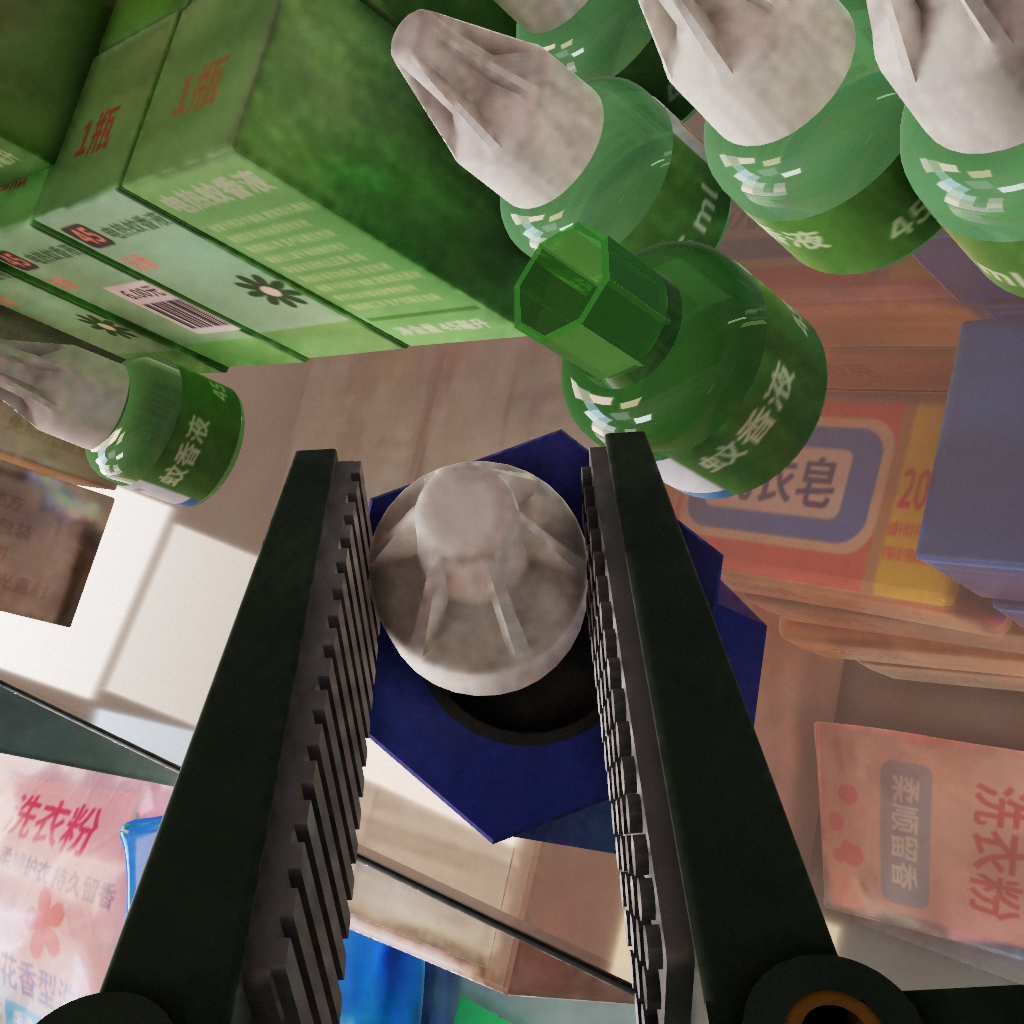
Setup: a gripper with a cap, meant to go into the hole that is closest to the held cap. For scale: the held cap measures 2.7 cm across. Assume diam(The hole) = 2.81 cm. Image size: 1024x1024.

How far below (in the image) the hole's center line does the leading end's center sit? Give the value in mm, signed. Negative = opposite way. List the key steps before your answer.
Leading end at [483, 593], hole at [528, 627]
Gap along the axis ≈ 5.9 mm
Pushed straight in, it lands at [485, 600]
Its miss has a component of 27.4 px toward the top of the picture
Scale that way ≈ 7.3 px/mm
Offset = 27.4 / 7.3 = 3.8 mm
Answer: -3.8
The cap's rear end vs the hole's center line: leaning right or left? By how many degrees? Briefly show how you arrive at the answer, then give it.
Leading end at [483, 593]
30 mm back along its center line: [470, 533]
If it were straight, that would be at [472, 546]
The difference has a component of 2.1 px left
At about 9.42 px/mm, that's 2.1 / 9.42 = 0.2 mm
Its rear end leans asin(0.2 / 30) = 0° that way
Answer: 0°
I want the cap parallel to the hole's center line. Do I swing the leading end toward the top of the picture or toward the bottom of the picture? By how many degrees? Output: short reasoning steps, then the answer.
Leading end at [483, 593]
30 mm back along its center line: [470, 533]
If it were straight, that would be at [472, 546]
The difference has a component of 13.5 px toward the top of the picture
At about 9.22 px/mm, that's 13.5 / 9.22 = 1.5 mm
Its rear end leans asin(1.5 / 30) = 3° that way, so its leading end points toward the bottom of the picture
Answer: Up, 3°
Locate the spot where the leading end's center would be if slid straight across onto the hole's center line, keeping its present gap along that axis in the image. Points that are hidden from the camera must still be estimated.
[528, 621]
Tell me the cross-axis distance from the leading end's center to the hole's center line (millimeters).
6.9 mm
